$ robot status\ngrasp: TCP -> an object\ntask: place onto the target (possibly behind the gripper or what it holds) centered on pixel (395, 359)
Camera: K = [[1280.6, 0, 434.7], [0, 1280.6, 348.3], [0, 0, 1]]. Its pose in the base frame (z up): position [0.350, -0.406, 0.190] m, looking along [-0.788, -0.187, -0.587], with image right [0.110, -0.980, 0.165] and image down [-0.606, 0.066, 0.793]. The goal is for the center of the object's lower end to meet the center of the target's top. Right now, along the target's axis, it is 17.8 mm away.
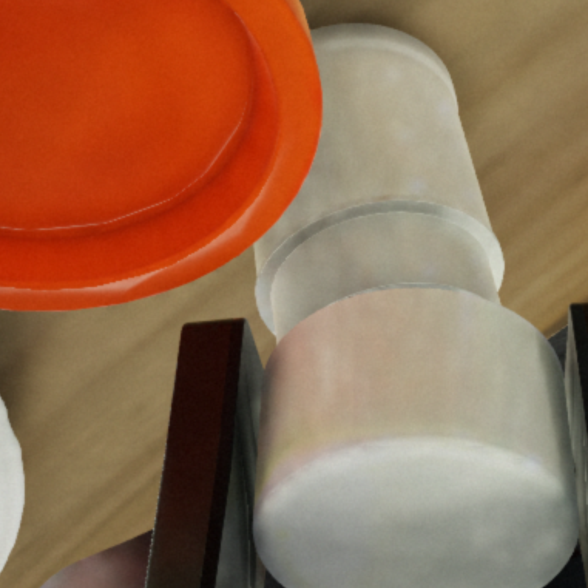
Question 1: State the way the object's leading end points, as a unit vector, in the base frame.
[-0.08, -0.15, -0.99]

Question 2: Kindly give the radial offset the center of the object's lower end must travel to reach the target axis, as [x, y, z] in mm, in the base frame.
[-17.9, -2.2, 0.0]

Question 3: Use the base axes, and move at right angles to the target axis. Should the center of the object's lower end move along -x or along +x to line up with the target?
-x

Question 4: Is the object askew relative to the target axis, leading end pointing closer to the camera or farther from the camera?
farther

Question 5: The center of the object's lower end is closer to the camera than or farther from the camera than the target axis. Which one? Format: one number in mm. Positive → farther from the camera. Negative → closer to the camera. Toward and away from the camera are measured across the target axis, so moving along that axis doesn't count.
-17.9

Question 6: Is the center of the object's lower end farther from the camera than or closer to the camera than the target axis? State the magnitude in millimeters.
closer, 17.9 mm
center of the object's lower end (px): [413, 392]
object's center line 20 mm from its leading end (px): [416, 548]
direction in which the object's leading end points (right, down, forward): [-0.03, -0.74, 0.67]
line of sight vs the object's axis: 50°
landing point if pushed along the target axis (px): [389, 268]
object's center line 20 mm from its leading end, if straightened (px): [444, 556]
